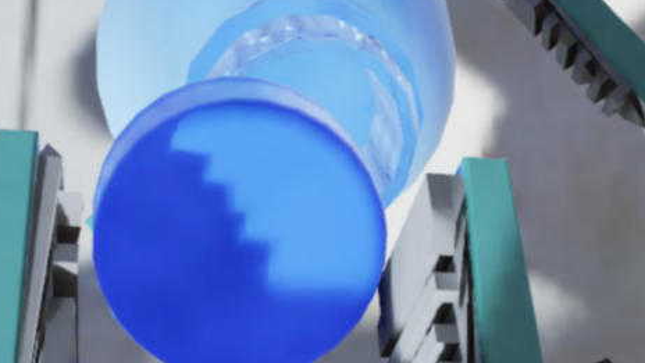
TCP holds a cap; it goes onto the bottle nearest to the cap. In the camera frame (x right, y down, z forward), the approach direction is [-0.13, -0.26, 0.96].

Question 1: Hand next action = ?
Shift the cap 9.9 mm right and 4.2 mm up in the image. Then guide it straight on.
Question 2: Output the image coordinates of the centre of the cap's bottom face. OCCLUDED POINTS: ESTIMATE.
(235, 214)
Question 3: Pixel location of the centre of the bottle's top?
(314, 141)
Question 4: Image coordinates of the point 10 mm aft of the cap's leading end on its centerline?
(241, 239)
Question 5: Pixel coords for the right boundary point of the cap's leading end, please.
(373, 209)
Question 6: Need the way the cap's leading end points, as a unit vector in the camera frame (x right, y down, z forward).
[-0.15, -0.24, 0.96]
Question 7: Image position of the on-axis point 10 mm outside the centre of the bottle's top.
(322, 159)
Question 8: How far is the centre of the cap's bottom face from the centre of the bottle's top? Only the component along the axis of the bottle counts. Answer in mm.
Hard to tell when looking along the axis: probably 14 to 30 mm. A side view would help.
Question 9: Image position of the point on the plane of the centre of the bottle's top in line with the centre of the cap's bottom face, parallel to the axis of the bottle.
(229, 178)
